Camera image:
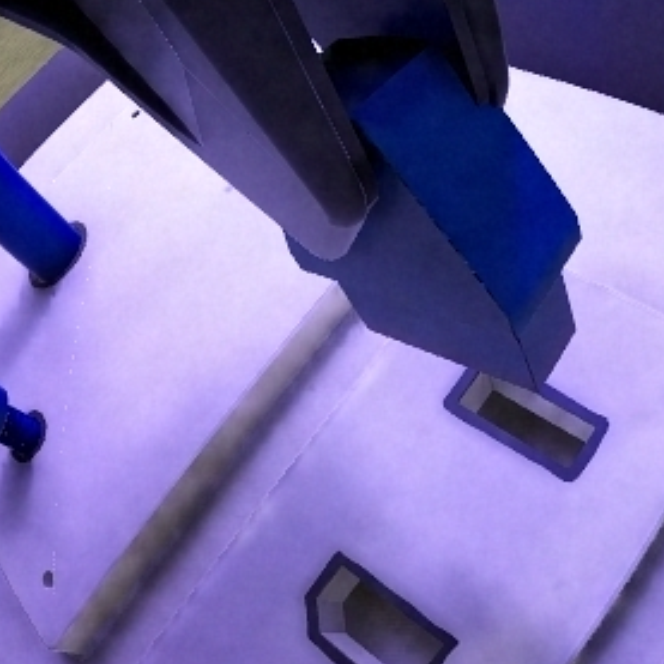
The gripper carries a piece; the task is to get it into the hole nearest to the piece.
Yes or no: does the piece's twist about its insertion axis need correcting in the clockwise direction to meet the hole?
Yes
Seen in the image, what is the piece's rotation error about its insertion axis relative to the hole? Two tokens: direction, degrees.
anticlockwise 5
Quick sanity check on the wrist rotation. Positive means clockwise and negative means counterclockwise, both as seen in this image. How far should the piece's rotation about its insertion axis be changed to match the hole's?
5°
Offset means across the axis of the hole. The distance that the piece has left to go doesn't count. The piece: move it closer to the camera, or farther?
Farther
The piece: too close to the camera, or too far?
Too close
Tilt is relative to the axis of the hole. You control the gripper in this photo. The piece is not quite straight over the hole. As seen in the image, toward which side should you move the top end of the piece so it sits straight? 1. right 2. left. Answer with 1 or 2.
1
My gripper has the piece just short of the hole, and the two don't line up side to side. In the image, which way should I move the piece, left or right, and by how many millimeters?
Right, 3.6 mm
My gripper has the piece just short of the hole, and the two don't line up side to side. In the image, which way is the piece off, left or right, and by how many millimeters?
Left, 3.6 mm
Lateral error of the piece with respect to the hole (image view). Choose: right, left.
Left
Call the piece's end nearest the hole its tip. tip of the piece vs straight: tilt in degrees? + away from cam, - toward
-12°
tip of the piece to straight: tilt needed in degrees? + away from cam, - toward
+12°
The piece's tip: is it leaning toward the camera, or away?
toward
